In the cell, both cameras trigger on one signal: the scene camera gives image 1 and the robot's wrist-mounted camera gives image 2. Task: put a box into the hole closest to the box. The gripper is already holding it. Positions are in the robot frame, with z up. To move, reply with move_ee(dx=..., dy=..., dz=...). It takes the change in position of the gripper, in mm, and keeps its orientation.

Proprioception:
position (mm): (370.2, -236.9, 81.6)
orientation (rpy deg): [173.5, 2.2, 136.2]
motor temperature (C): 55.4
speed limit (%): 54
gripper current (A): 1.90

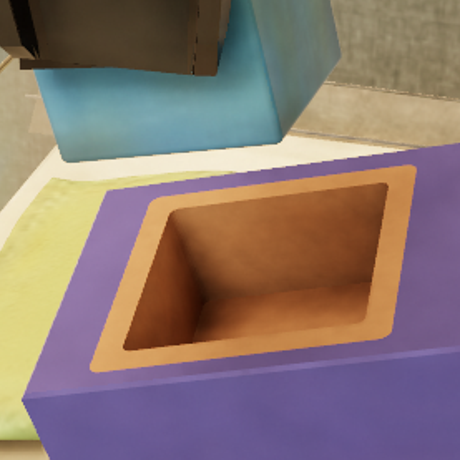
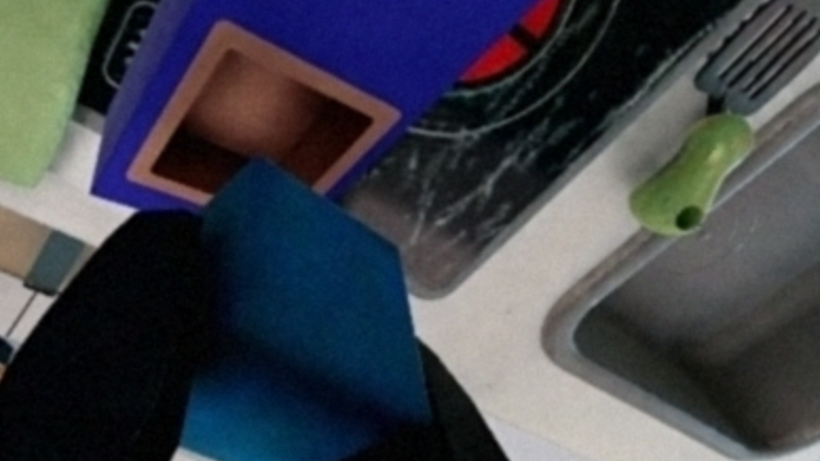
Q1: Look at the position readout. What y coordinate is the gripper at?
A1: -236.9 mm

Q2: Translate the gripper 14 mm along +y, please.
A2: move_ee(dx=0.0, dy=14.0, dz=0.0)
